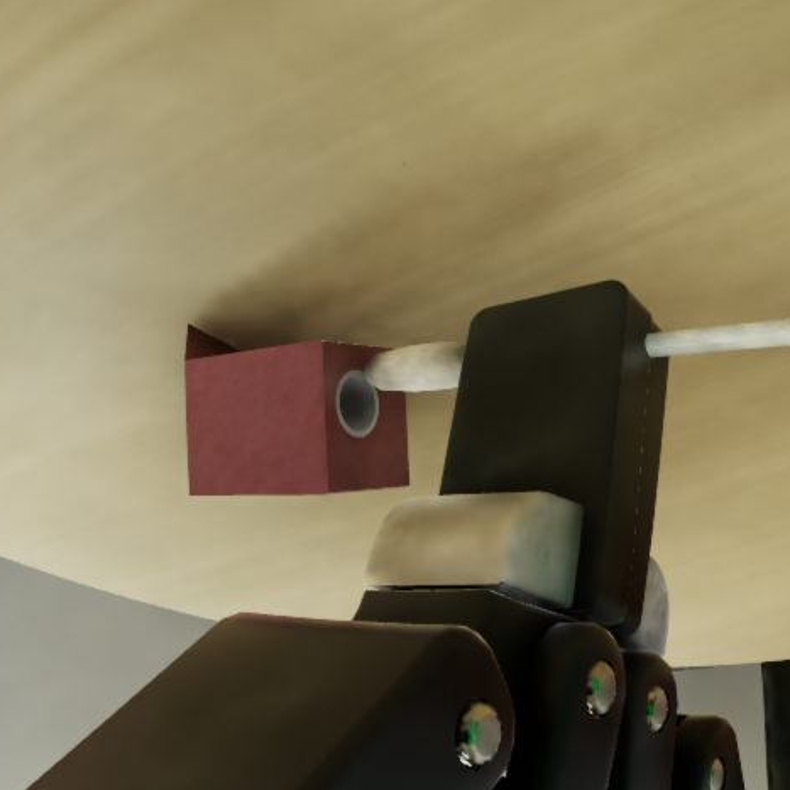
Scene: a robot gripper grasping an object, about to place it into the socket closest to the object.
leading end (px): [369, 372]
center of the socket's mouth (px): [357, 403]
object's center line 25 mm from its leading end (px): [515, 358]
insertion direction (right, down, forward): [-0.84, 0.09, 0.54]
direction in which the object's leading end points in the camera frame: [-0.78, 0.07, 0.62]
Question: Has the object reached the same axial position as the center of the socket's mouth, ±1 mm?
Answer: yes
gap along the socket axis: 0.0007 m
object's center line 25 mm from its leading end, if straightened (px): [526, 354]
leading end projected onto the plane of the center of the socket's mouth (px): [365, 373]
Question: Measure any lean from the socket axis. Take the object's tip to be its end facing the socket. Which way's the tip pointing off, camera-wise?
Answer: Away from the camera.
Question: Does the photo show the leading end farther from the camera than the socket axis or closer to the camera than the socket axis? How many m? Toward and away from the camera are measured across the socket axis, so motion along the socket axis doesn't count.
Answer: 0.0025 m farther
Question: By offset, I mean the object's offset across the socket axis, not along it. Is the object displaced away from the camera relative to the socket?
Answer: Yes
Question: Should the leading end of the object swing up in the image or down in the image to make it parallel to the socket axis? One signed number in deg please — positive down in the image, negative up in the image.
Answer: 1
